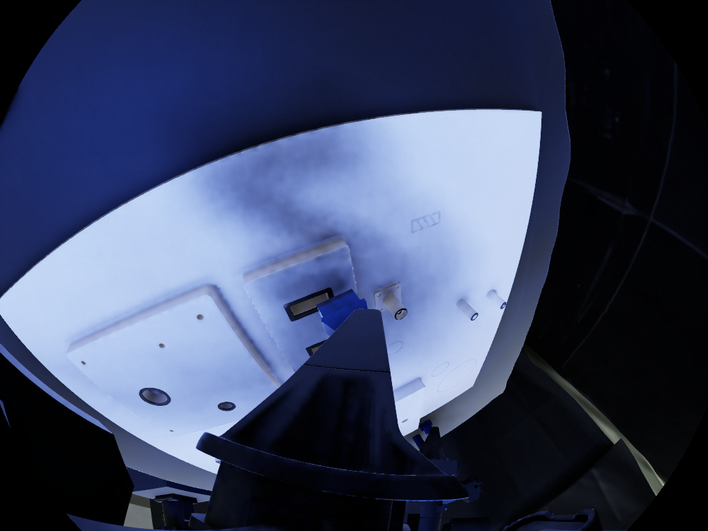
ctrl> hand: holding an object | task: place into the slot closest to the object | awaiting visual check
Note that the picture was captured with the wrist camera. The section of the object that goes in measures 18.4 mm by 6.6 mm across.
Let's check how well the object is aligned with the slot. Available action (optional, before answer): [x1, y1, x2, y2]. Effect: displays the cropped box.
[260, 210, 400, 350]
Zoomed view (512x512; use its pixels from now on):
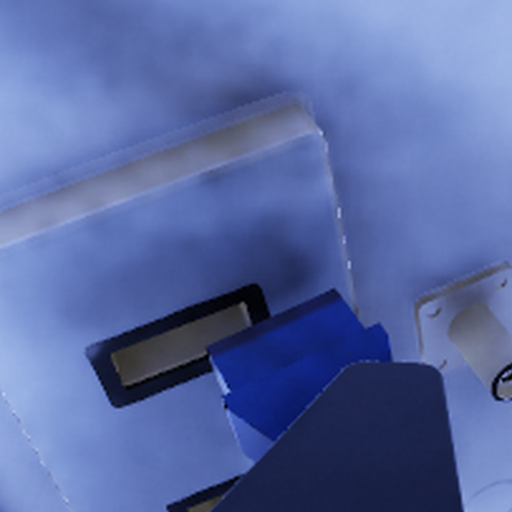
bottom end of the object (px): [275, 333]
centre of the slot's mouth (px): [184, 347]
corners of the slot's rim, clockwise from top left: [108, 353], [246, 300], [257, 340], [125, 392]
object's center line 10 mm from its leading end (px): [309, 386]
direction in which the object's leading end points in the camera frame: [-0.45, -0.55, 0.70]
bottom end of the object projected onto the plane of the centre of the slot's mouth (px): [261, 307]

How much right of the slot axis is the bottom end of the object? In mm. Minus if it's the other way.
11.5

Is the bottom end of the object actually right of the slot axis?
yes

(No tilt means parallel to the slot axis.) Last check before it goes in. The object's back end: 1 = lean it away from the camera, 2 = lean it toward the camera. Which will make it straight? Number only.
2

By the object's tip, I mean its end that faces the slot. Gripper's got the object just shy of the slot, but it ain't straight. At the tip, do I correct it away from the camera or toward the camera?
Away

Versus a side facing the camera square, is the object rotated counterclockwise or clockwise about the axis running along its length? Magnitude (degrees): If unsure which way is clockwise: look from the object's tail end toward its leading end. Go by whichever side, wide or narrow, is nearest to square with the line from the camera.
12° clockwise

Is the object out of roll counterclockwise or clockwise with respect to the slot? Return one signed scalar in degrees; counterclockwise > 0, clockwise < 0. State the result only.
0

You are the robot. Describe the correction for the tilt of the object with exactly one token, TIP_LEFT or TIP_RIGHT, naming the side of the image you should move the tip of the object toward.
TIP_RIGHT

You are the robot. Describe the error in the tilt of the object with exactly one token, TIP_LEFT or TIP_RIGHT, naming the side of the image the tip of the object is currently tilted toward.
TIP_LEFT
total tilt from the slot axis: 6°
